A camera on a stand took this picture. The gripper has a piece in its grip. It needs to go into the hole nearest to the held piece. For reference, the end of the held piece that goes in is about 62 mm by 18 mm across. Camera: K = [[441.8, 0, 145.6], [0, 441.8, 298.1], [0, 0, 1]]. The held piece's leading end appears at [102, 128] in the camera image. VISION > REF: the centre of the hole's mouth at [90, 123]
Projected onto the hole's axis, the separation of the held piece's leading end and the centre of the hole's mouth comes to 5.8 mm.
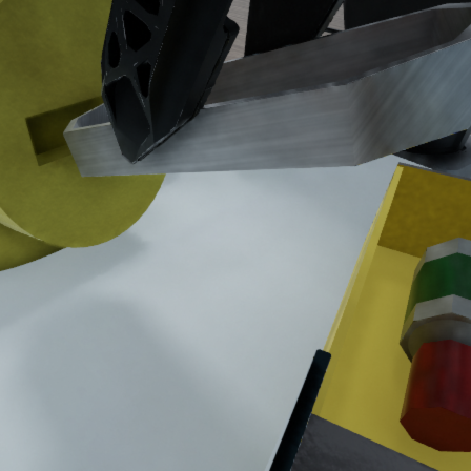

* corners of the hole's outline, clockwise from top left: [24, 118], [137, 85], [143, 127], [38, 166]
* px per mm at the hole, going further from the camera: 1.8
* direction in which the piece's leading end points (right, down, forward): [-0.67, -0.18, 0.72]
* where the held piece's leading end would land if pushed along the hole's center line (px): [94, 127]
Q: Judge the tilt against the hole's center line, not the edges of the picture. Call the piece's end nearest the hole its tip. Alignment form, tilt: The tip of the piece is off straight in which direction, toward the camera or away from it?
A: The tip is off straight by 2° away from the camera.
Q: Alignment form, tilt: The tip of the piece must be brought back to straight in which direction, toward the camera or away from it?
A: The tip must be brought back 2° toward the camera.
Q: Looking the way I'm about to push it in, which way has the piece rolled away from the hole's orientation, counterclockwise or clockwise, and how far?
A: Counterclockwise, 8°.
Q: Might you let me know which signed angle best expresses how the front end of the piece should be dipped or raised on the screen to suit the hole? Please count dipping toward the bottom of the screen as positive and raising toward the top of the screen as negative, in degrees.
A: -7°
